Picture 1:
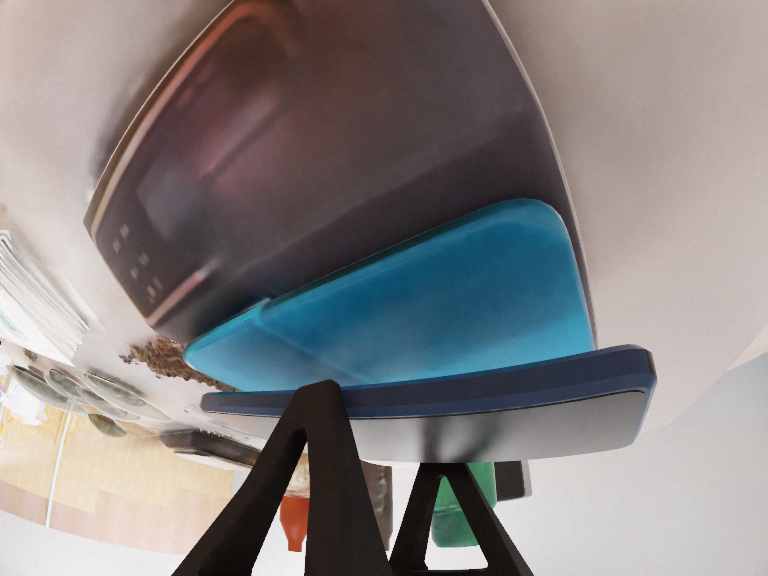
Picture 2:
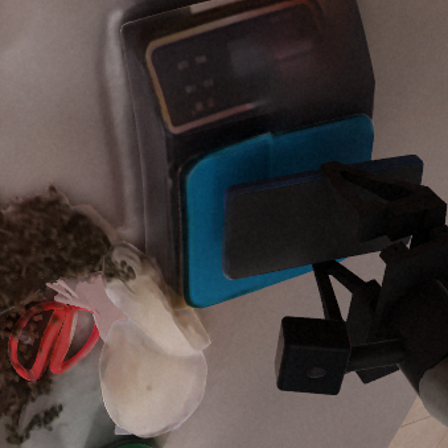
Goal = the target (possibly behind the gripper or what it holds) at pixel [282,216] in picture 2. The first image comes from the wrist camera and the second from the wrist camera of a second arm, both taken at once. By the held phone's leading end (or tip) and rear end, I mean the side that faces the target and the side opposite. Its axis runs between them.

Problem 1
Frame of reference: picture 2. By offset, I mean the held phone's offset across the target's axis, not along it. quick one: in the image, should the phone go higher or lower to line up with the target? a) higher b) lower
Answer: b
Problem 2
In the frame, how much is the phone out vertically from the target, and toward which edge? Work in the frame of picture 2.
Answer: 25.9 mm, toward the top edge
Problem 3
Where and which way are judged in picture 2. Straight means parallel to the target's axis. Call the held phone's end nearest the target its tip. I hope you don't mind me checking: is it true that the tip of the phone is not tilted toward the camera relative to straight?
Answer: Yes
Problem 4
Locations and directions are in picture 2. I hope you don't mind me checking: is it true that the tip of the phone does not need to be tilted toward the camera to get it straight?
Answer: No
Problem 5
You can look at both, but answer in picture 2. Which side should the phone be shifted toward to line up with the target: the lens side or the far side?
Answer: the far side
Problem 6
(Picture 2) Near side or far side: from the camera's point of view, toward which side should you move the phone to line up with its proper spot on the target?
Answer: Far side
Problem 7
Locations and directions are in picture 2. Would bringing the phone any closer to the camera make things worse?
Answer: Yes
